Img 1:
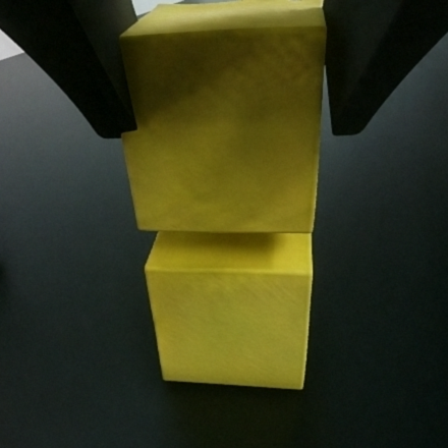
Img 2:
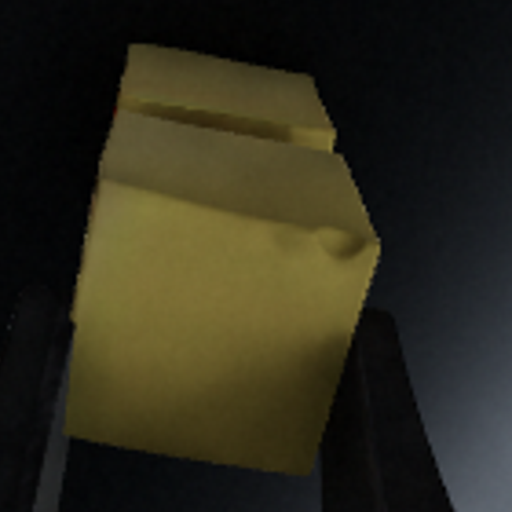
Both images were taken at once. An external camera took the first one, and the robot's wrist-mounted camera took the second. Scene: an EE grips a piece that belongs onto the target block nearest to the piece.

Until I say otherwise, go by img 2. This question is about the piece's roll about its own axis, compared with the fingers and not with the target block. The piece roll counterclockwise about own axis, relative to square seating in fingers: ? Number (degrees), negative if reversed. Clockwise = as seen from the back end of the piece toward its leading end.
-7

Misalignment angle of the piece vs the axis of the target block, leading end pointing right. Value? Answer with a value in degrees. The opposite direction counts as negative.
0

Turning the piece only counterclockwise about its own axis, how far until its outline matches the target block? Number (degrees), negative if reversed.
0
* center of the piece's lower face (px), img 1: x=232, y=193
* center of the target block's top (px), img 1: x=233, y=225
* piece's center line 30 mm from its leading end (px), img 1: x=227, y=40
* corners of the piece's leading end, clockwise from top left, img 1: x=171, y=161, x=311, y=160, x=314, y=236, x=136, y=232
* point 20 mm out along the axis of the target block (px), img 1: x=230, y=139
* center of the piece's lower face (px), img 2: x=207, y=239
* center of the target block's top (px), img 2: x=206, y=218
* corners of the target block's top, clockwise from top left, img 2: x=118, y=92, x=339, y=134, x=289, y=332, x=79, y=294
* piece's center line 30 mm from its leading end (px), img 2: x=208, y=329
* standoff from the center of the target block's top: 8.1 mm
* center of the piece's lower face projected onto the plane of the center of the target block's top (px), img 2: x=207, y=220
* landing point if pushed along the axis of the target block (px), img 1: x=233, y=226
